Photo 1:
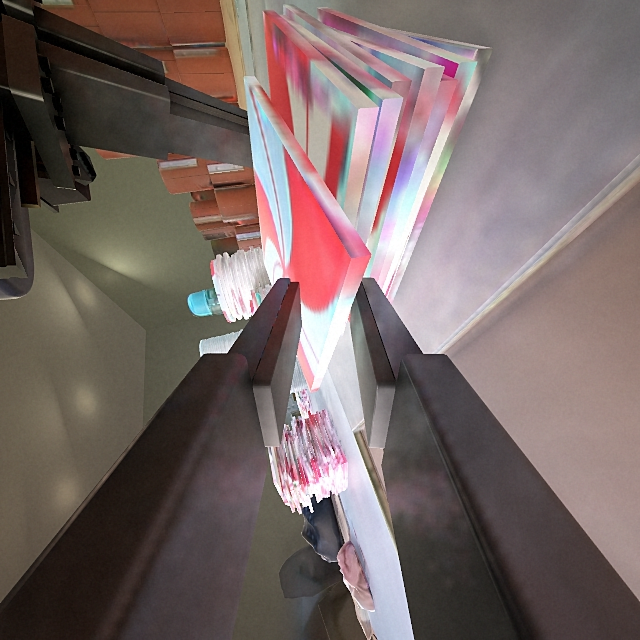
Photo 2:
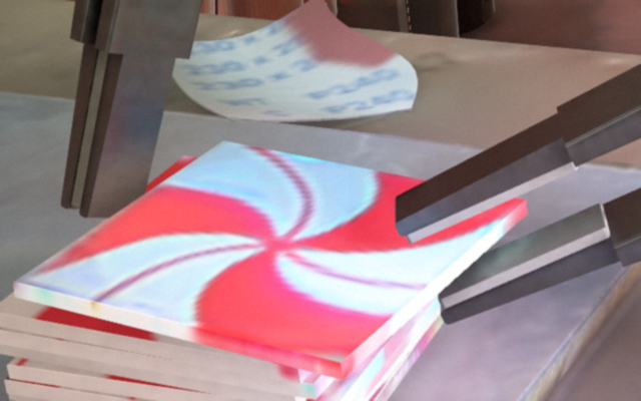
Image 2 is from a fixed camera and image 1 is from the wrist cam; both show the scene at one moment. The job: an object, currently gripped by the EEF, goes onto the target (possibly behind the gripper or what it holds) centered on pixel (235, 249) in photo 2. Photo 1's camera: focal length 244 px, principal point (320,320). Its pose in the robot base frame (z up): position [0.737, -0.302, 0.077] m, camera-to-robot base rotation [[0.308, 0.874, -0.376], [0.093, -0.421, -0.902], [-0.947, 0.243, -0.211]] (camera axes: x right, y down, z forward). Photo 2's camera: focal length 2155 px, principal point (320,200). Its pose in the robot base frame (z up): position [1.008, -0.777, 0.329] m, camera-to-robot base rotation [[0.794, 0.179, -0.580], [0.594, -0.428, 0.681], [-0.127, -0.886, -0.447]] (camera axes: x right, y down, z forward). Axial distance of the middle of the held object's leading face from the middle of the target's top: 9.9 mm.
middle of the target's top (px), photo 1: (297,199)
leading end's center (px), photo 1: (291,260)
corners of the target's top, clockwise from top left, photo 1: (260,7), (359,106), (324,337), (280,223)
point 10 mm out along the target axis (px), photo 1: (276,202)
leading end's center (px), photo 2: (276,254)
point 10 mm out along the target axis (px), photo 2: (229,218)
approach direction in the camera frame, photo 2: [0.13, 0.89, 0.45]
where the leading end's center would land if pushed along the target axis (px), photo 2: (281,286)
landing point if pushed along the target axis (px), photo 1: (312,256)
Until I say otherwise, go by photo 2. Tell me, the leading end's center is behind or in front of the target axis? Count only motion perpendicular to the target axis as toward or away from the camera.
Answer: in front
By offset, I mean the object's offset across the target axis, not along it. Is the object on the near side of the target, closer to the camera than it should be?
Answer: Yes
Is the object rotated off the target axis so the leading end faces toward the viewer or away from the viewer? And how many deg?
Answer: toward, 1°
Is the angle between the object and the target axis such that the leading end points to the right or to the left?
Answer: left
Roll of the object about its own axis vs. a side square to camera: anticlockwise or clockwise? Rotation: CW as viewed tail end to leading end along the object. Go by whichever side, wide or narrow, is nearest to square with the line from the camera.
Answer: clockwise
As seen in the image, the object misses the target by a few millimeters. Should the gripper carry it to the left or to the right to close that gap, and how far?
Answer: To the left, 11.1 mm
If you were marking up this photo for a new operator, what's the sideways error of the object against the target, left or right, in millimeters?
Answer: Right, 11.1 mm
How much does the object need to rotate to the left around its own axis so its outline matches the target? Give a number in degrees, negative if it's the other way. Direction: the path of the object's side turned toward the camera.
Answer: -1
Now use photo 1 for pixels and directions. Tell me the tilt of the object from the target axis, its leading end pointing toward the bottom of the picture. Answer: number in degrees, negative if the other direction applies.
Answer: 1
